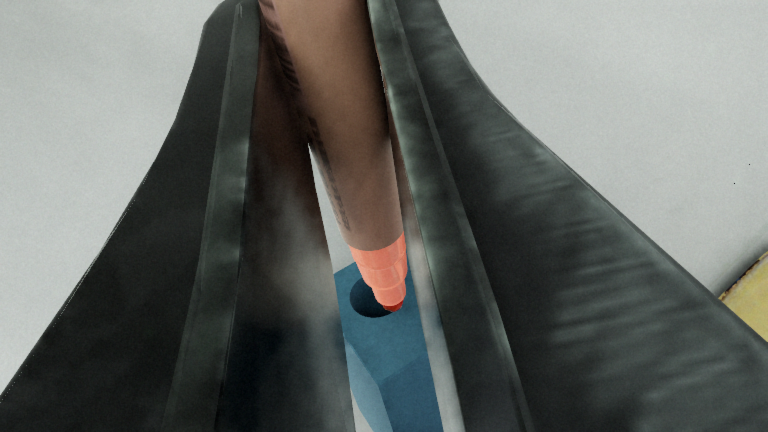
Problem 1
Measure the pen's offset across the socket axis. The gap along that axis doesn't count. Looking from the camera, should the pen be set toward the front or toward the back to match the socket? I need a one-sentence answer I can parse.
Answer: It should be set toward the back.
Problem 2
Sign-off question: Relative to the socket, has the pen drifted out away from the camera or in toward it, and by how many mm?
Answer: In toward the camera, 6.9 mm
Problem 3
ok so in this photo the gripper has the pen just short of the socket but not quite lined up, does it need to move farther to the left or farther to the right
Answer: farther to the left
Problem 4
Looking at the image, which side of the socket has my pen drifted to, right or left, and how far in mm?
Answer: Right, 2.8 mm
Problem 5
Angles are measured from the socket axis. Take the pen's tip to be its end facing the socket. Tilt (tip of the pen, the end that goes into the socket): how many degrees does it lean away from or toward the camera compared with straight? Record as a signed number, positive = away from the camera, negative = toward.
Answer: 5°
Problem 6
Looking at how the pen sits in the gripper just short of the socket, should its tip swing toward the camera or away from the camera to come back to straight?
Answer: Its tip should swing 5° toward the camera.
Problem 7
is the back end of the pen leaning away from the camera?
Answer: no
